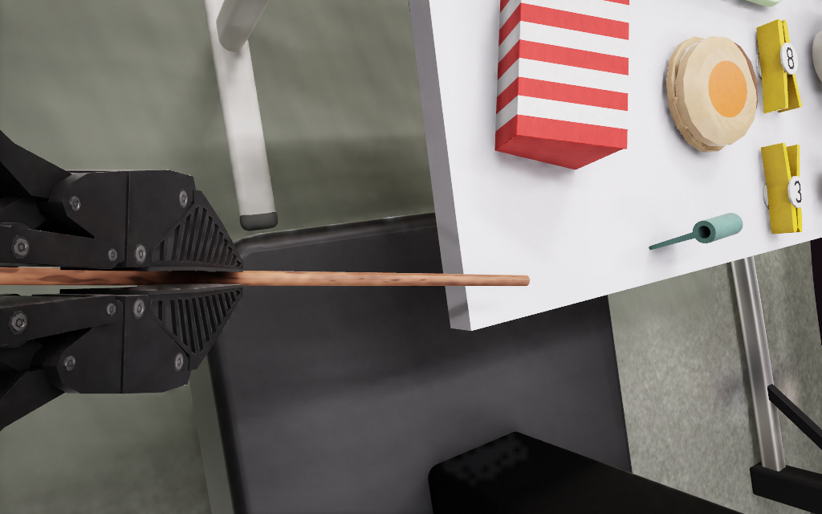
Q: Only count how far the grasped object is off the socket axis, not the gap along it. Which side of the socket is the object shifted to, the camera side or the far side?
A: The camera side, 5.5 mm.

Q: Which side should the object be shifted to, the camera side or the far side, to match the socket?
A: The far side, 5.5 mm.

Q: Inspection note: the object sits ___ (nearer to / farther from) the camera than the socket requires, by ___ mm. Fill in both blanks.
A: Nearer to, 5.5 mm

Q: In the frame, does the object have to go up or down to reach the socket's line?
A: It has to go down in the frame.

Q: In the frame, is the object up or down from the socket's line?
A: It's up from the line in the frame.

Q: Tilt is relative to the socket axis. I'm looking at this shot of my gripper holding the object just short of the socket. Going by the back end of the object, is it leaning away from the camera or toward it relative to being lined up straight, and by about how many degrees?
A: Away from the camera, 12°

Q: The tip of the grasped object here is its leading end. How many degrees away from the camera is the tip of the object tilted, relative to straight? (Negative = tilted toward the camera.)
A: -12°

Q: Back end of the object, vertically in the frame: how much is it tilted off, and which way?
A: 15°, up

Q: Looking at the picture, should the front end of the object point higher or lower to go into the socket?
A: higher
